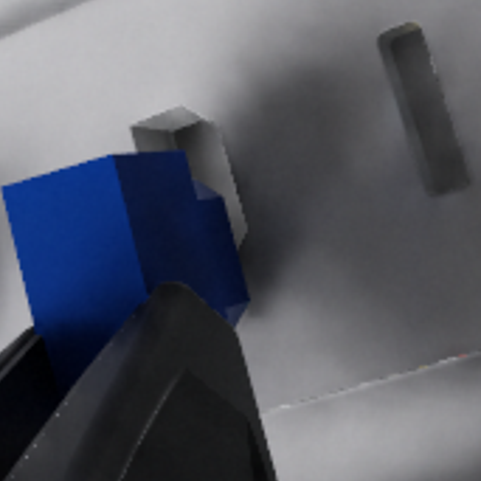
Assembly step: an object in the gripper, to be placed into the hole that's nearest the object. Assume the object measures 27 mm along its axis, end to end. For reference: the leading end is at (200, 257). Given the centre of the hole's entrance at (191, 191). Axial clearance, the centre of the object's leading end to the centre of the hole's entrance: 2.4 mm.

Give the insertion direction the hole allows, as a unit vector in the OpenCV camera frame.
[0.44, 0.09, 0.89]
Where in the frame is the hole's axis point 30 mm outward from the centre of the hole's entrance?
(44, 184)
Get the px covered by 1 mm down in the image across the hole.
9.3
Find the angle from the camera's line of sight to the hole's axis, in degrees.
26°
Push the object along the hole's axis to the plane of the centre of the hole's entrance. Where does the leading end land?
(210, 257)
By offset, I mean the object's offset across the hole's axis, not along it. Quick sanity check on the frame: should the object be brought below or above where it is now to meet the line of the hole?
Above
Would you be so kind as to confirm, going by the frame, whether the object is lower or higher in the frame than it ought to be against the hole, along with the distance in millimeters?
Lower, 7.0 mm
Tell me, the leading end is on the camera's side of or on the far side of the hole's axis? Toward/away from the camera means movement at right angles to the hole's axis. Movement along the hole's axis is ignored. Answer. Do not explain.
camera's side
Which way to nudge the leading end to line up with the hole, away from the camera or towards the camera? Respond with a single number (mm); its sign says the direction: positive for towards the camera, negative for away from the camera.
-2.3
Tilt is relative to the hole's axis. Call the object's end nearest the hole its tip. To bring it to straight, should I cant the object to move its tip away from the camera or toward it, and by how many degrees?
Tip toward the camera, 3°
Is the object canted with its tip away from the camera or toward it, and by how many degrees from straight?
Tip away from the camera, 3°
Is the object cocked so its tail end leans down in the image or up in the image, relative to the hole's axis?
down
